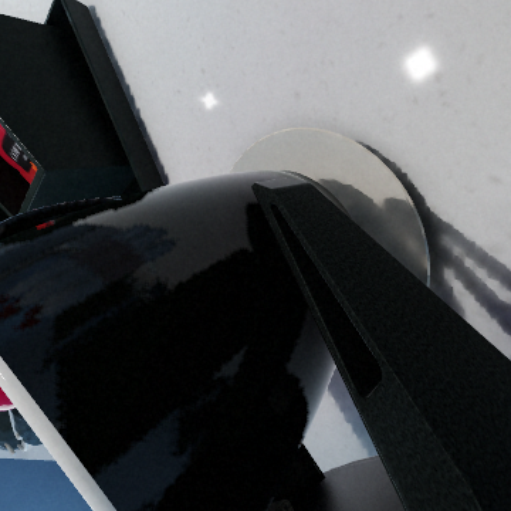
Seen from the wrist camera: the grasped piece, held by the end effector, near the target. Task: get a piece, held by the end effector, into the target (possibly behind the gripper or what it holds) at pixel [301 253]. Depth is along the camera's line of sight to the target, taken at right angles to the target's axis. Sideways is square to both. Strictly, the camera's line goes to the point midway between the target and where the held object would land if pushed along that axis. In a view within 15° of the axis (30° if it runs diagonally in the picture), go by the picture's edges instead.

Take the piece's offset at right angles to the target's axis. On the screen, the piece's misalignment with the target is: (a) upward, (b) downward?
(a) upward
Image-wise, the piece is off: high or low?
High
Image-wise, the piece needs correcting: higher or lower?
Lower
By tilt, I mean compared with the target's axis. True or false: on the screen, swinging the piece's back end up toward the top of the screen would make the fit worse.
False
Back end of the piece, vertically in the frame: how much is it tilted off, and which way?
11°, down
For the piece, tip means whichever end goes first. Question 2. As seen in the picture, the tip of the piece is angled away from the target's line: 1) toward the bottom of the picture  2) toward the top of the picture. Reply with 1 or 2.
2
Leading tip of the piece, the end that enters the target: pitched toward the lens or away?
Toward the lens
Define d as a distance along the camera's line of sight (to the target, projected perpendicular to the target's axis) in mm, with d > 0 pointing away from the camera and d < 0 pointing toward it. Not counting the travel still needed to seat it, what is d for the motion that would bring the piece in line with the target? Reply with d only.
10.5
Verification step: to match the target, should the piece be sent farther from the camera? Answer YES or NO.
YES
